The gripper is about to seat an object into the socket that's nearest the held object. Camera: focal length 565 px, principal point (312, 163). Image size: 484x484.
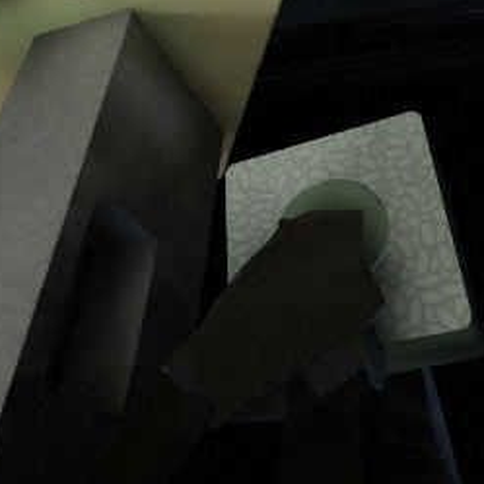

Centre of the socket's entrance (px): (110, 300)
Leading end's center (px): (253, 278)
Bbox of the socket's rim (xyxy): [40, 189, 158, 416]
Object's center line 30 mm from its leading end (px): (412, 240)
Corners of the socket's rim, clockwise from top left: (98, 189), (158, 241), (122, 416), (40, 384)
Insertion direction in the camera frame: [-0.94, 0.18, 0.28]
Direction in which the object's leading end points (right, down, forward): [-0.93, 0.27, 0.24]
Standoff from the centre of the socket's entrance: 32 mm
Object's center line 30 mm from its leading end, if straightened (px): (415, 256)
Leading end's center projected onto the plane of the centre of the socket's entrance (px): (108, 299)
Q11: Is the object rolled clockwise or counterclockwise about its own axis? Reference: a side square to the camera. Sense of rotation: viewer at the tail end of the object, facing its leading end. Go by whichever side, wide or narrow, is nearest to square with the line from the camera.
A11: Clockwise
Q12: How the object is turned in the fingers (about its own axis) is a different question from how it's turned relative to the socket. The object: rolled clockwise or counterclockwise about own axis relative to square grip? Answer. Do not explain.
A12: Counterclockwise
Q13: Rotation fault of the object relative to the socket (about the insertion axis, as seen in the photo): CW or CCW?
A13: CCW
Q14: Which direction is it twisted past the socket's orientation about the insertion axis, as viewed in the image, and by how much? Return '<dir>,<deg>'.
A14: counterclockwise,7
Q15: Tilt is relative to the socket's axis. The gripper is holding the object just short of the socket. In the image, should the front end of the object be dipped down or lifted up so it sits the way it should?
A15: up
